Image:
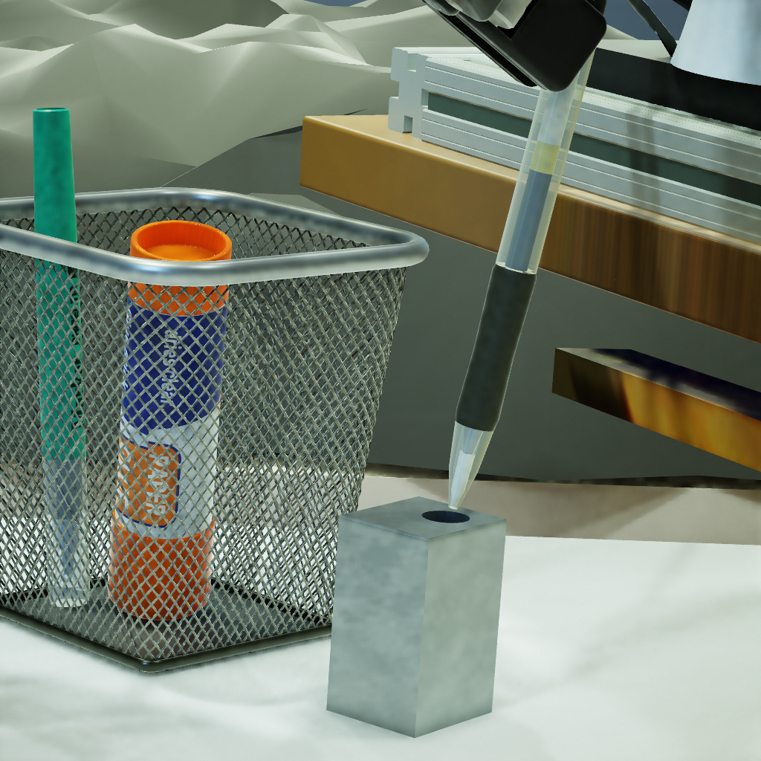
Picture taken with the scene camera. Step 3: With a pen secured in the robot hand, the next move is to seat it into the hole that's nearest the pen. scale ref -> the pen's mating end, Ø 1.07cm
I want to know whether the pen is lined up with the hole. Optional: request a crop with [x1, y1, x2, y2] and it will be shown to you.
[330, 340, 540, 550]
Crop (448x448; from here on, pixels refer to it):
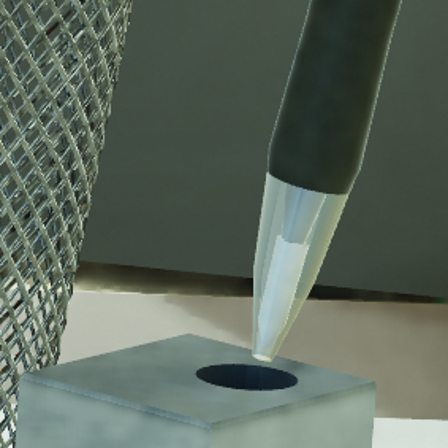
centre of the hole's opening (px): (246, 377)
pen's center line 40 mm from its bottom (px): (349, 26)
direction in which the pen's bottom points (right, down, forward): [-0.24, 0.95, 0.20]
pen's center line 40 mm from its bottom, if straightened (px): (287, 16)
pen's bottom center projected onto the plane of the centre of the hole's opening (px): (261, 374)
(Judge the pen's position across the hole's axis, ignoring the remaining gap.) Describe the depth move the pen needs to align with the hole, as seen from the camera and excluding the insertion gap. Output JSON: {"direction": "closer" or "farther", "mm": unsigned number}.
{"direction": "closer", "mm": 1.8}
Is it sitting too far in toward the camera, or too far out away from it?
Too far out away from it
